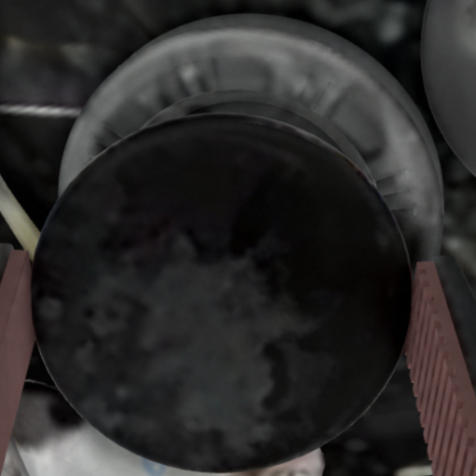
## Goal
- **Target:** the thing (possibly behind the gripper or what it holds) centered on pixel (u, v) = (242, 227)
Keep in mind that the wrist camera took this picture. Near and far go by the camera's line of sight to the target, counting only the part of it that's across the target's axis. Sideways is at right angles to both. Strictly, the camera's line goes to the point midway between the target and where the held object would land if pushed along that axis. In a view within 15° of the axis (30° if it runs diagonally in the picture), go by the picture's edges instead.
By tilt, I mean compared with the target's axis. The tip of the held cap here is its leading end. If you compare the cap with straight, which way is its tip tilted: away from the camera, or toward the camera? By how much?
Away from the camera, 10 degrees

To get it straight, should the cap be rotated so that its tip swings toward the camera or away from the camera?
Toward the camera

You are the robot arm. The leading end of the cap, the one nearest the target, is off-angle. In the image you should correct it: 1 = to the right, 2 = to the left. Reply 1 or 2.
1

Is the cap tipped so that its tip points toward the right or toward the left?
Its tip points toward the left.

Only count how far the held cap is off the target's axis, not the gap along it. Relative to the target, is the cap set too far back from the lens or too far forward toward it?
Too far back from the lens, 7 mm.

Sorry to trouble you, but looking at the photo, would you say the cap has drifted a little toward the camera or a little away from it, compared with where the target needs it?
away
